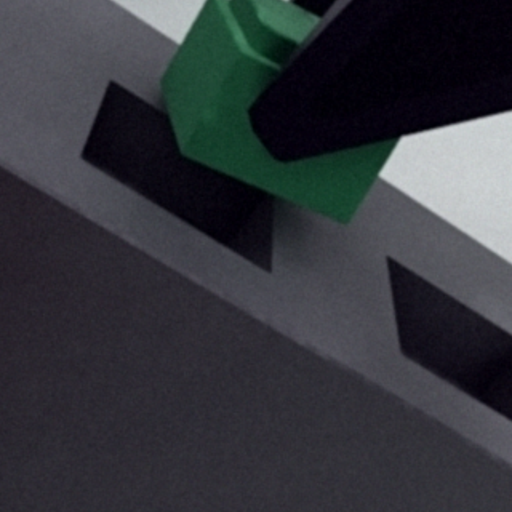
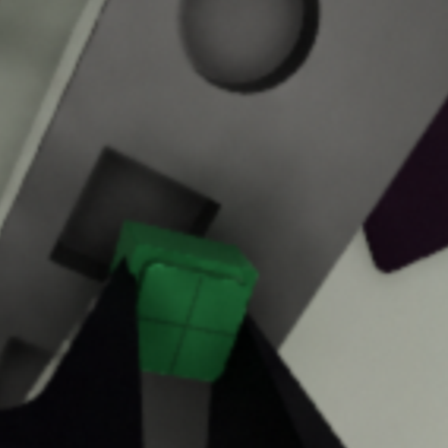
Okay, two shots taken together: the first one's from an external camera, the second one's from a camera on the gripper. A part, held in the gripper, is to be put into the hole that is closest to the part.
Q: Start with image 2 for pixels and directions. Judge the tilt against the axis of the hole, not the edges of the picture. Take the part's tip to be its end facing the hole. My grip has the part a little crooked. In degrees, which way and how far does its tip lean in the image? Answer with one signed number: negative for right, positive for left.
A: 7°
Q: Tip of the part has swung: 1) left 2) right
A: 1
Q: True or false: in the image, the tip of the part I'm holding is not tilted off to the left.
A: False
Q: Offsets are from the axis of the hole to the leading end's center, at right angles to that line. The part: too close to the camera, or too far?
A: Too far
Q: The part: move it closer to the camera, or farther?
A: Closer
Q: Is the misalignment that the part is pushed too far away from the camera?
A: Yes
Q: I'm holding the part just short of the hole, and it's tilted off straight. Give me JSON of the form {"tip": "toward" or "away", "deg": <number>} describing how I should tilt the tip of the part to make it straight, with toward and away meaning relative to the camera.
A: {"tip": "toward", "deg": 2}
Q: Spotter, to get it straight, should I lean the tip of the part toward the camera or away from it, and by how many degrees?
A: Toward the camera, 2°
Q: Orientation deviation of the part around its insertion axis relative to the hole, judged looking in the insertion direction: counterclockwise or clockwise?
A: counterclockwise
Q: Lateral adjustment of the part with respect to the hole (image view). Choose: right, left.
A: Left
